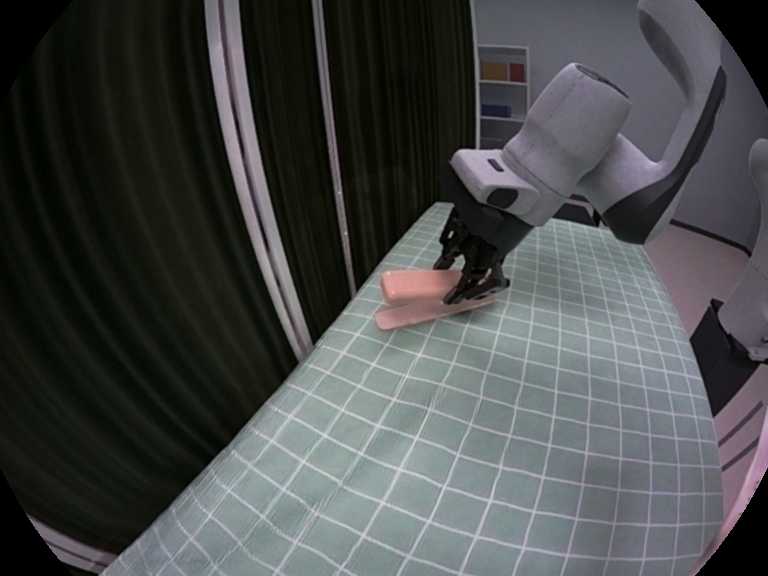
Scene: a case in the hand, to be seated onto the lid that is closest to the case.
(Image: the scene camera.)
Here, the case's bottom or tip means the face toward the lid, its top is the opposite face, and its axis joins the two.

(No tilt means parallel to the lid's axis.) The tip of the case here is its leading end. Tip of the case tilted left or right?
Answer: Left
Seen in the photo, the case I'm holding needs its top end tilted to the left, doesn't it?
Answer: Yes
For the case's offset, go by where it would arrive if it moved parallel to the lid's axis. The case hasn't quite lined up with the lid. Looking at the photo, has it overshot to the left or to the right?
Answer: It has overshot to the right.
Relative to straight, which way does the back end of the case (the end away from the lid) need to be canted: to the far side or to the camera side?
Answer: Far side
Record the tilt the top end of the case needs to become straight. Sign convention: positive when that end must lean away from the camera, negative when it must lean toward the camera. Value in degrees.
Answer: 14°
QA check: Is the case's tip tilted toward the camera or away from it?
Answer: The tip is tilted 14° away from the camera.
